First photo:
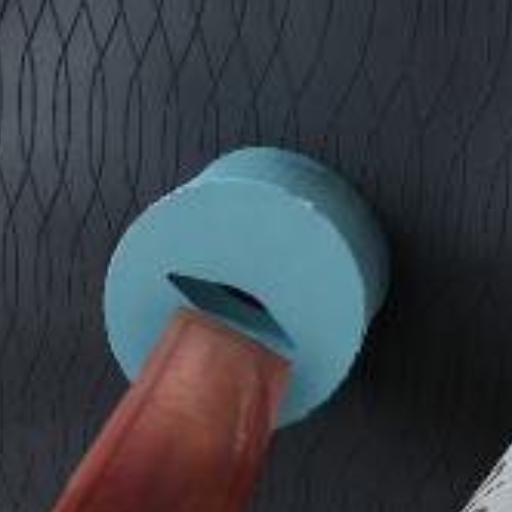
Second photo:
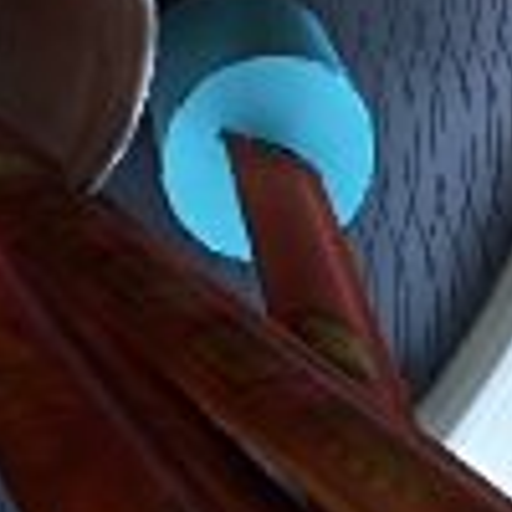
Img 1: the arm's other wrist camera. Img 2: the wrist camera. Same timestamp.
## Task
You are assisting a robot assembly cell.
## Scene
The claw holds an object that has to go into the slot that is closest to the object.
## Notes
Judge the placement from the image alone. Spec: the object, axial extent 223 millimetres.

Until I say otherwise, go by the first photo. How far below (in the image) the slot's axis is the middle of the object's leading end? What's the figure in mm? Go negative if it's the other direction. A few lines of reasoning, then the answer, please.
Leading end at x=236, y=332, slot at x=233, y=308
Gap along the axis ≈ 1.5 mm
Pushed straight in, it lands at x=237, y=330
Its miss has a component of 21.8 px toward the bottom of the picture
Scale that way ≈ 4.75 px/mm
Offset = 21.8 / 4.75 = 4.6 mm
=> 4.6

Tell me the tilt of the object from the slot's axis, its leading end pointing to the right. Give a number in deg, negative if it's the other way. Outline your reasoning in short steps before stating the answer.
Leading end at x=236, y=332
50 mm back along its center line: x=202, y=408
If it were straight, that would be at x=195, y=387
The difference has a component of 7.1 px to the right
At about 5.74 px/mm, that's 7.1 / 5.74 = 1.2 mm
Its tail end leans asin(1.2 / 50) = 1° that way, so its leading end points to the left
=> -1

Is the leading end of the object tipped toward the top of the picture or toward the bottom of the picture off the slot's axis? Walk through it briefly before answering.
Leading end at x=236, y=332
50 mm back along its center line: x=202, y=408
If it were straight, that would be at x=195, y=387
The difference has a component of 21.7 px toward the bottom of the picture
At about 5.51 px/mm, that's 21.7 / 5.51 = 3.9 mm
Its tail end leans asin(3.9 / 50) = 4° that way, so its leading end points toward the top of the picture
=> Up
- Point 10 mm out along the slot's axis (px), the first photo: x=226, y=317
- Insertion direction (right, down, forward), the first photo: [0.15, 0.11, 0.98]
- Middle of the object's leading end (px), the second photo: x=265, y=144
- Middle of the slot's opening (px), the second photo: x=269, y=158
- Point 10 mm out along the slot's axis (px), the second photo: x=275, y=177
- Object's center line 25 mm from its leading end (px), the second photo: x=278, y=185
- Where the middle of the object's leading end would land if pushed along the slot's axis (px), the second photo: x=264, y=141

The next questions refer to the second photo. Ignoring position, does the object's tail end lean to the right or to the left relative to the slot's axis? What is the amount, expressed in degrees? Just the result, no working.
0 degrees
